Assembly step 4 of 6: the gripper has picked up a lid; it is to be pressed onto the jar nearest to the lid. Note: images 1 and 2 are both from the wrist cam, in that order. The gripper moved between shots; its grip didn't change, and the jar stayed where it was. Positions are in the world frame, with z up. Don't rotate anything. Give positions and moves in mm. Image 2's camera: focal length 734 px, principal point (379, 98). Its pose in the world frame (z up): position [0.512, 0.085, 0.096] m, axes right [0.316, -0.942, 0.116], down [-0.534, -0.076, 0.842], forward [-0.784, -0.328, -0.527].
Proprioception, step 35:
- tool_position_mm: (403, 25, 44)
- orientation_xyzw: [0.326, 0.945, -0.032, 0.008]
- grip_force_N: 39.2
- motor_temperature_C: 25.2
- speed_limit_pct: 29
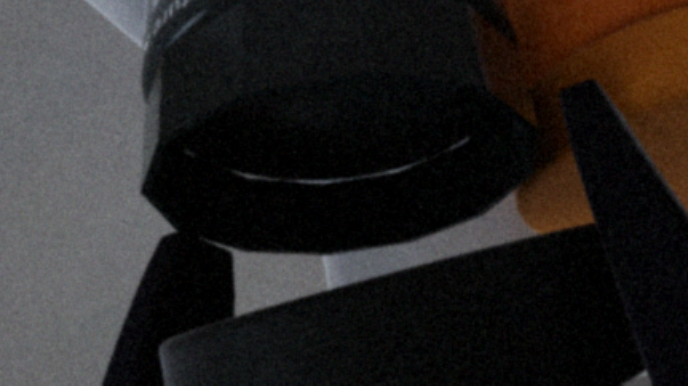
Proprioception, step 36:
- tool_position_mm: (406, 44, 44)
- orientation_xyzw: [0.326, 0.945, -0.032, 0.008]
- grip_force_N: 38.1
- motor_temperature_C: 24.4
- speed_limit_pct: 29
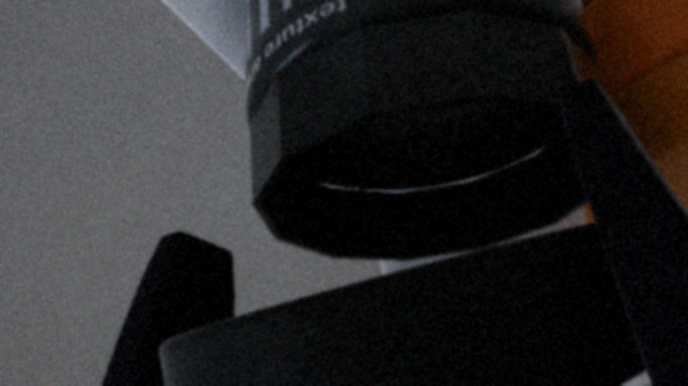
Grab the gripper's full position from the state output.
(406, 44, 44)
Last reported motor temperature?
24.4 C
